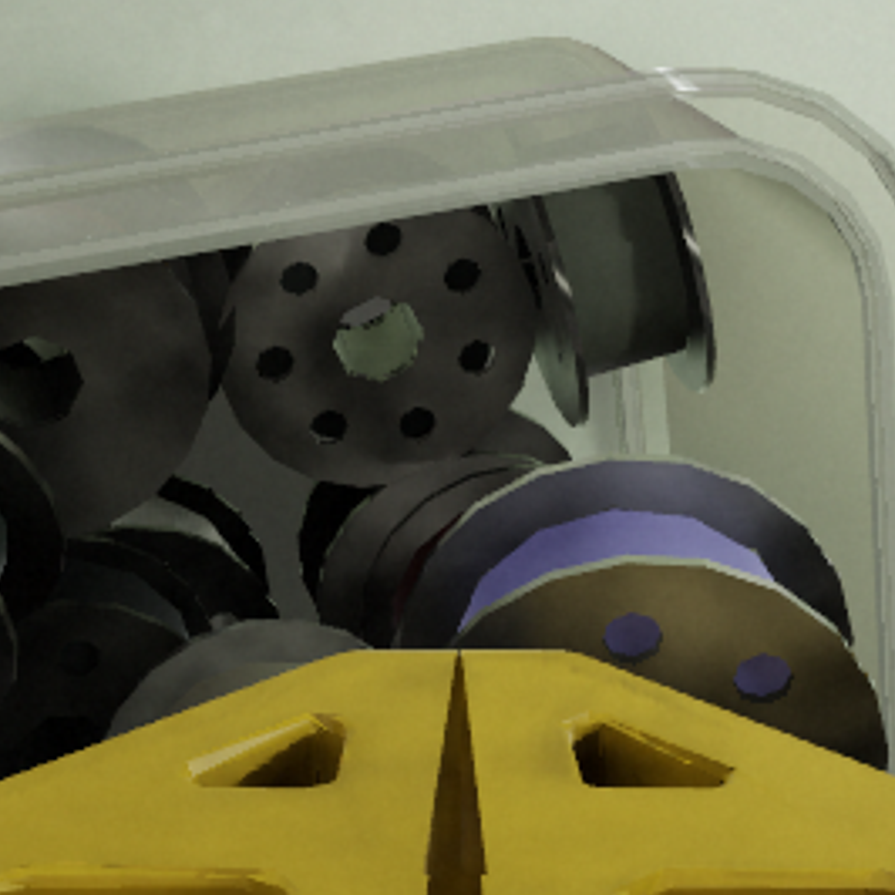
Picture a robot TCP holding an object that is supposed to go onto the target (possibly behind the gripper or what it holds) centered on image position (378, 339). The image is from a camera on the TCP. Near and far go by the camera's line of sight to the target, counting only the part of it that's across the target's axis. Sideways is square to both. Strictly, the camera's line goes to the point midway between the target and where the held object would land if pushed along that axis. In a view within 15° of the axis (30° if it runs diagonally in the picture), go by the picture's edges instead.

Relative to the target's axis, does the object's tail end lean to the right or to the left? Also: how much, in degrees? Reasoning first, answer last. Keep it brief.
Leading end at (624, 650)
10 mm back along its center line: (645, 791)
If it were straight, that would be at (689, 777)
The difference has a component of 45.7 px to the left
At about 23.74 px/mm, that's 45.7 / 23.74 = 1.9 mm
Its tail end leans asin(1.9 / 10) = 11° that way, so its leading end points to the right
Answer: left, 11 deg
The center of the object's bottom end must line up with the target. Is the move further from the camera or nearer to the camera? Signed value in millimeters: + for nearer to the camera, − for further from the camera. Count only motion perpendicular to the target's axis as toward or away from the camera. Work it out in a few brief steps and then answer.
Leading end at (624, 650), target at (378, 339)
Gap along the axis ≈ 43.6 mm
Pushed straight on, it lands at (436, 285)
Its miss has a component of 23.5 px nearer to the camera
Scale that way ≈ 14.07 px/mm
Offset = 23.5 / 14.07 = 1.7 mm
Answer: -1.7
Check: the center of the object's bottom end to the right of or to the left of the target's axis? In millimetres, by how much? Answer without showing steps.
right, 4.8 mm
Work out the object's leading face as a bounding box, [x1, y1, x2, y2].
[401, 454, 849, 832]
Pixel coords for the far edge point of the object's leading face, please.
(702, 821)
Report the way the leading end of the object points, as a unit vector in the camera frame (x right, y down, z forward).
[-0.01, -0.35, 0.94]
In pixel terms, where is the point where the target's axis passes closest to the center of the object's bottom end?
(543, 723)
